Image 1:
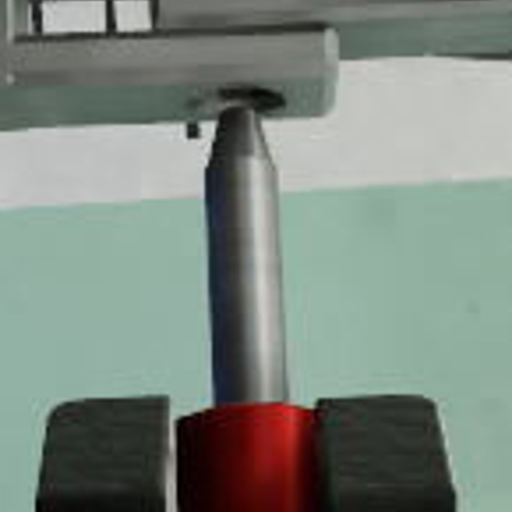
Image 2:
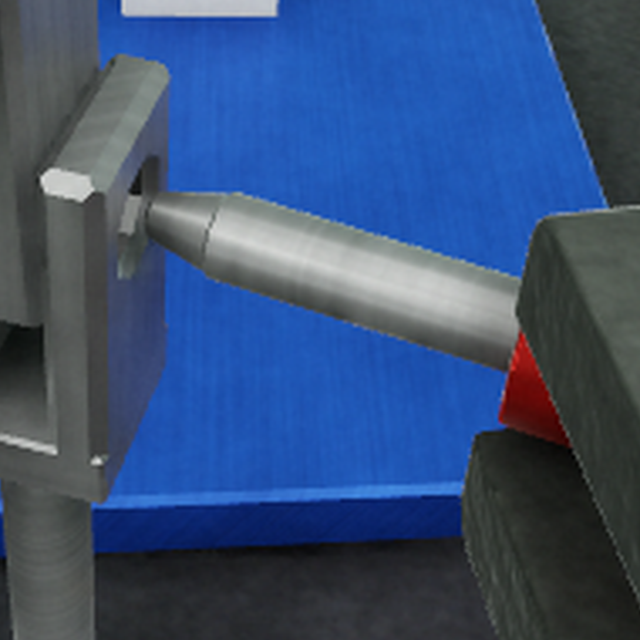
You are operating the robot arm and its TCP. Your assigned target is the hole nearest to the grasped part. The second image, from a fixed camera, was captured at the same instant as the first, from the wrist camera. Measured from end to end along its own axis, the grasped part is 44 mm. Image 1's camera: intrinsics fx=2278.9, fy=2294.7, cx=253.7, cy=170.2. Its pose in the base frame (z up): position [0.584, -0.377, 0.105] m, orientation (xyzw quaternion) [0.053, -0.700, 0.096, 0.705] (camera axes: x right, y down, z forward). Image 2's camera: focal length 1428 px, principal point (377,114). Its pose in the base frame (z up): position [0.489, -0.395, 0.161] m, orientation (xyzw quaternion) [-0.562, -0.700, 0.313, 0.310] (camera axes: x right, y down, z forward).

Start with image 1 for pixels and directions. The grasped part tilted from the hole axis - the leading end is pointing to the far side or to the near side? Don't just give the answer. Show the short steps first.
Leading end at (238,111)
20 mm back along its center line: (250,396)
If it were straight, that would be at (247,403)
The difference has a component of 5.0 px to the near side
At about 2.29 px/mm, that's 5.0 / 2.29 = 2.2 mm
Its rear end leans asin(2.2 / 20) = 6° that way, so its leading end points to the far side
Answer: Far side
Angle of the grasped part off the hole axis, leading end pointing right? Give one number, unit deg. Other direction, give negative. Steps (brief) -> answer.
Leading end at (238,111)
20 mm back along its center line: (250,396)
If it were straight, that would be at (247,403)
The difference has a component of 3.9 px right
At about 15.15 px/mm, that's 3.9 / 15.15 = 0.3 mm
Its rear end leans asin(0.3 / 20) = 1° that way, so its leading end points left
Answer: -1
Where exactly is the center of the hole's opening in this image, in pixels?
(235,100)
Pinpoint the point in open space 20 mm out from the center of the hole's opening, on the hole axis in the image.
(244,391)
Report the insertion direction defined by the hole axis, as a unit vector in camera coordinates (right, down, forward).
[-0.03, -0.97, 0.25]
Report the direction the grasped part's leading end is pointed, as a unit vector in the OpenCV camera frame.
[-0.04, -0.94, 0.35]
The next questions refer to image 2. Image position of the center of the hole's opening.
(137,215)
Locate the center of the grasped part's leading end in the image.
(151,212)
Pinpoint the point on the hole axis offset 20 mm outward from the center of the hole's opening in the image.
(487,297)
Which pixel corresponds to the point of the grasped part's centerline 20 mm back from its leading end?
(494,319)
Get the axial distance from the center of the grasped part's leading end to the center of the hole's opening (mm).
0.7 mm
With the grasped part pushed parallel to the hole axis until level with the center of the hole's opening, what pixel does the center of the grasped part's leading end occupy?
(139,210)
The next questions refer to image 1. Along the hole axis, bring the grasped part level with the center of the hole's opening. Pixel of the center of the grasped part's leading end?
(237,101)
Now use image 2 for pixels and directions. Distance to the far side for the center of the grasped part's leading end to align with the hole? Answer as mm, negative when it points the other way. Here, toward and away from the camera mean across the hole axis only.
-0.1
